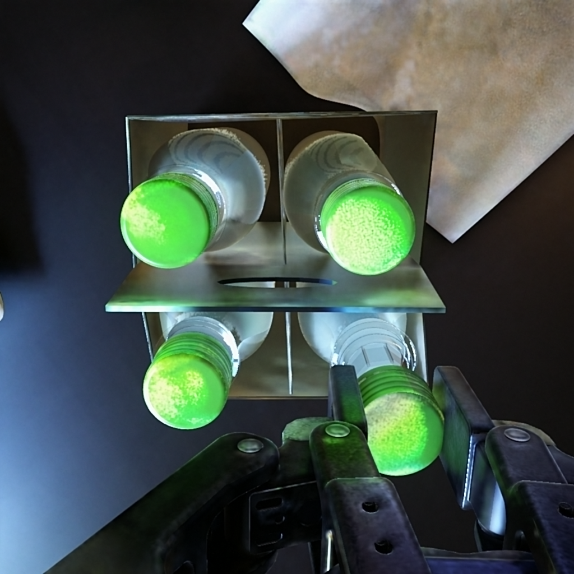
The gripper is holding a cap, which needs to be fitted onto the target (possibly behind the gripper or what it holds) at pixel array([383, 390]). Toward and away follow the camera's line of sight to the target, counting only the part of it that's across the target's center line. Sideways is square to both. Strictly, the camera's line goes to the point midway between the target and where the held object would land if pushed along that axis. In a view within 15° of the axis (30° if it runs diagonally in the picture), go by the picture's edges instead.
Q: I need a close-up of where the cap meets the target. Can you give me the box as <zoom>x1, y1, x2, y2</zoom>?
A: <zoom>320, 310, 470, 460</zoom>
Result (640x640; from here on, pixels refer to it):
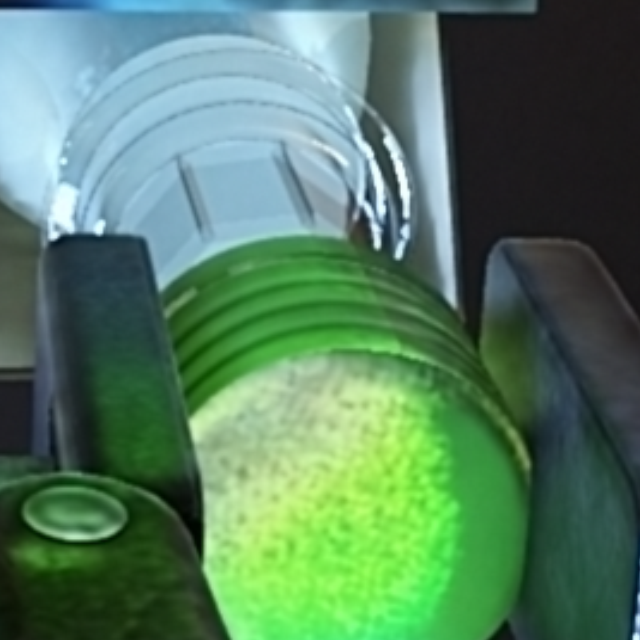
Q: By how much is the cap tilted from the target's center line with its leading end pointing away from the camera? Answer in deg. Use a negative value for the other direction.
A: 0
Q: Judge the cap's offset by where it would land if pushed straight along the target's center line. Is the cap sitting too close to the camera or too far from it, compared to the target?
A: Too far
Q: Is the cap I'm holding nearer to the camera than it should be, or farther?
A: It's farther than it should be.
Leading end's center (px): (292, 404)
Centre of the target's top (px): (270, 343)
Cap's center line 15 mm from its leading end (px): (334, 515)
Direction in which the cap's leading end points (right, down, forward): [-0.01, -0.27, 0.96]
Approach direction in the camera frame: [0.00, -0.28, 0.96]
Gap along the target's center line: 5.6 mm
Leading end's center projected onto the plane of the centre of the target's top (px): (278, 367)
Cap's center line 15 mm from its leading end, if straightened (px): (332, 516)
